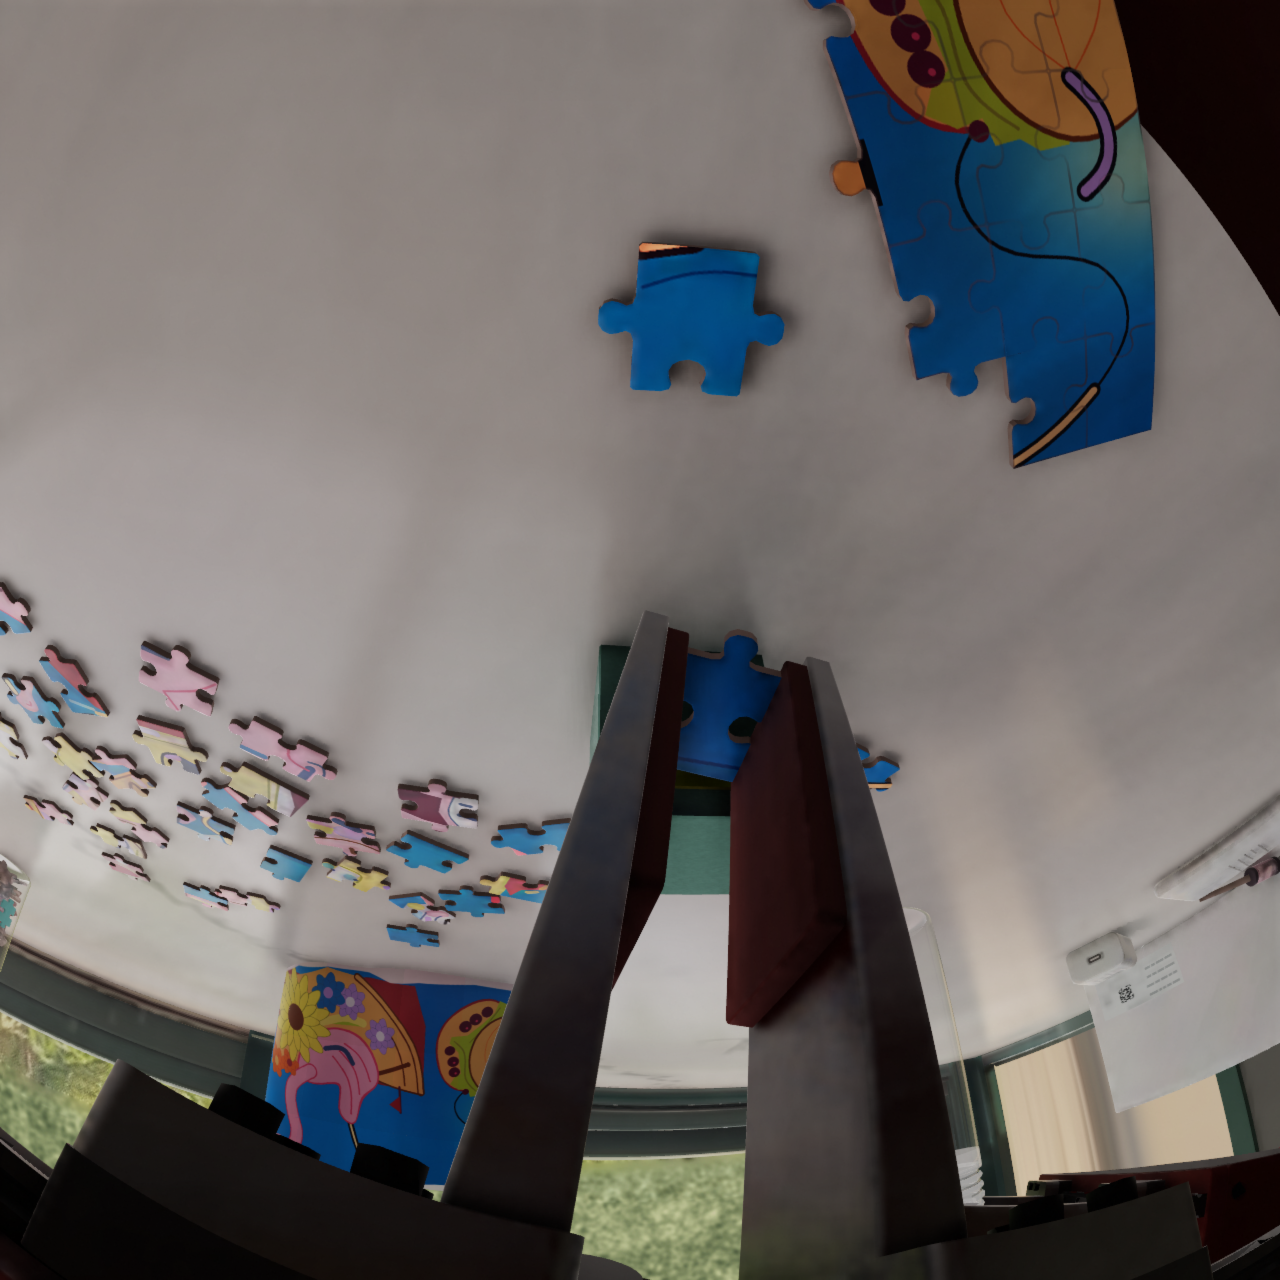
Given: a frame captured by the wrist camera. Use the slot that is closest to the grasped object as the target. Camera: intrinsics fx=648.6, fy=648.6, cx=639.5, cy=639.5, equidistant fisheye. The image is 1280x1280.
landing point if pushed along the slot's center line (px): (686, 783)
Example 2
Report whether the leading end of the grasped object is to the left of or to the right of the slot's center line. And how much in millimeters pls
0.1 mm left
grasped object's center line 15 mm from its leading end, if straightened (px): (710, 705)
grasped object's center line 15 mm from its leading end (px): (721, 692)
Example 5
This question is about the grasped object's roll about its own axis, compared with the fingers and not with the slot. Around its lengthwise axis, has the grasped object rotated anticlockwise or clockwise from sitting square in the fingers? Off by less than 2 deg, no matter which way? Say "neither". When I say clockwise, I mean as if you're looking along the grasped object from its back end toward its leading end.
neither
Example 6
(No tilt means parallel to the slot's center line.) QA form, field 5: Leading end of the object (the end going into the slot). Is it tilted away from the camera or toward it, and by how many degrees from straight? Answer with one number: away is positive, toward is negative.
-12°
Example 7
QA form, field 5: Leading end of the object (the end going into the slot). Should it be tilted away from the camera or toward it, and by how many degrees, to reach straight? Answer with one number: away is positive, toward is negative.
12°
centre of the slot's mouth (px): (689, 773)
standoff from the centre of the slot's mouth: 3.8 mm
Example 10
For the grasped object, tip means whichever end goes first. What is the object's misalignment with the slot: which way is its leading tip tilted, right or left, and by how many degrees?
Left, 4 degrees
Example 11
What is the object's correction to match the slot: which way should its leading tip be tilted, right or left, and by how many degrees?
Right, 4 degrees
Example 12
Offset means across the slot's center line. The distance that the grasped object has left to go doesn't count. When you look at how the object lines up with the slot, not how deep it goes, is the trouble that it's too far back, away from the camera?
No
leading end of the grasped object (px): (690, 769)
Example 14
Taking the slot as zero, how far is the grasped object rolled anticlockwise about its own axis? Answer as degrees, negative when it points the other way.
-9
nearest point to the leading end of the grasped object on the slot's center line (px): (694, 760)
